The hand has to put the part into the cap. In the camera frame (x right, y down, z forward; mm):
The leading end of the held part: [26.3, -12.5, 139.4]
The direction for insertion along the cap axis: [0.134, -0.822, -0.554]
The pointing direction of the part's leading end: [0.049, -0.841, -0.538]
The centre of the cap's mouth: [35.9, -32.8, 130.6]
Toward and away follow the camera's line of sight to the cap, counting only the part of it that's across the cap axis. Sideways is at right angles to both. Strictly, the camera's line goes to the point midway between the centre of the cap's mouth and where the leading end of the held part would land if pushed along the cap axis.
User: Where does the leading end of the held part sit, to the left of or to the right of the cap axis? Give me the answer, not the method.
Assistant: Left

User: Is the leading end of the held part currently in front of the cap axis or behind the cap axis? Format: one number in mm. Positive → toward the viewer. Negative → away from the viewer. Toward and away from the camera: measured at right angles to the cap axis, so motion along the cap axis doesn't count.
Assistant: +6

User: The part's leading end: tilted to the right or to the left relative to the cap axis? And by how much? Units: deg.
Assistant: Left, 5.0°
